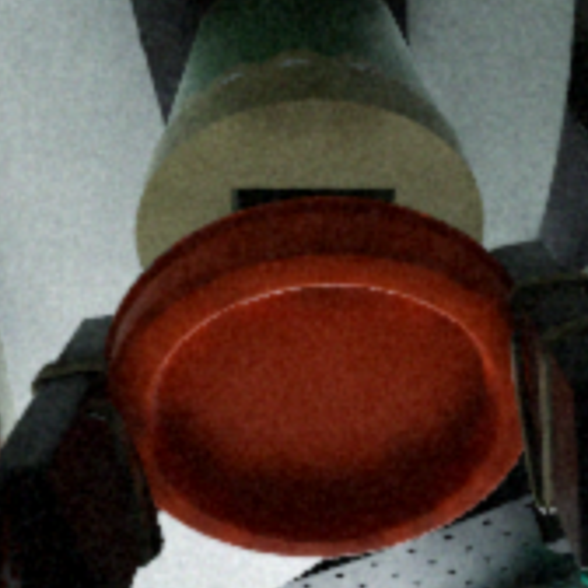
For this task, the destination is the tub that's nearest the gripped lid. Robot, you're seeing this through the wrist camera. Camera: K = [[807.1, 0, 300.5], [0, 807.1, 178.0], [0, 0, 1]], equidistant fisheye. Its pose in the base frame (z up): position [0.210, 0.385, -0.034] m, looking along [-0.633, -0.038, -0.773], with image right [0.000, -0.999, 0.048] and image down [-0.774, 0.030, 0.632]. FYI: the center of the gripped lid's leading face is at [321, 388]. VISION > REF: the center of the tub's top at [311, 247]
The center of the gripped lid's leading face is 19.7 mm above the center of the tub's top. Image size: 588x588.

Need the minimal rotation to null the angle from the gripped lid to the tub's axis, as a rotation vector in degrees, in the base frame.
[1, -13, 0]

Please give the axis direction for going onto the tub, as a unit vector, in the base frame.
[0.00, 0.00, -1.00]

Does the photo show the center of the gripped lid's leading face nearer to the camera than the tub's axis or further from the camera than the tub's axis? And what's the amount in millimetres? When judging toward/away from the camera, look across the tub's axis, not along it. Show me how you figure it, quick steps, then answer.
Leading end at [321, 388], tub at [311, 247]
Gap along the axis ≈ 19.7 mm
Pushed straight on, it lands at [312, 269]
Its miss has a component of 22.3 px further from the camera
Scale that way ≈ 5.29 px/mm
Offset = 22.3 / 5.29 = 4.2 mm
Answer: 4.2 mm further

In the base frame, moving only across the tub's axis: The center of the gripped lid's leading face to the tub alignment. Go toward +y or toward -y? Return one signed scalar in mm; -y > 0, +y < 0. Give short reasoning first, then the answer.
Move to the right ≈ 0.1 mm, along [0.07, -1.00, 0.00]
Move further from the camera ≈ -4.2 mm, along [-1.00, -0.07, 0.00]
y: 0.1 × -1.0 + -4.2 × -0.07 = 0.2 mm
Answer: -0.2

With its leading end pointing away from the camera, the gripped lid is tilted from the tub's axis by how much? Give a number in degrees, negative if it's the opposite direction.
13

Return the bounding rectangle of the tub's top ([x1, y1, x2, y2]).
[135, 101, 484, 356]

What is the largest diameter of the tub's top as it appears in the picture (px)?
349

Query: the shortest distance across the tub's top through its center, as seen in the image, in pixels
253

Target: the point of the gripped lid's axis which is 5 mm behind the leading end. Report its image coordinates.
[324, 416]

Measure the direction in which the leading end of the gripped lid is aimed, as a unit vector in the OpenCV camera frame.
[-0.03, -0.45, 0.89]

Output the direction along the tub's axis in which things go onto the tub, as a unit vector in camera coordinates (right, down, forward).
[-0.05, -0.63, 0.77]

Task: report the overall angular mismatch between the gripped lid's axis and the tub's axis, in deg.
13
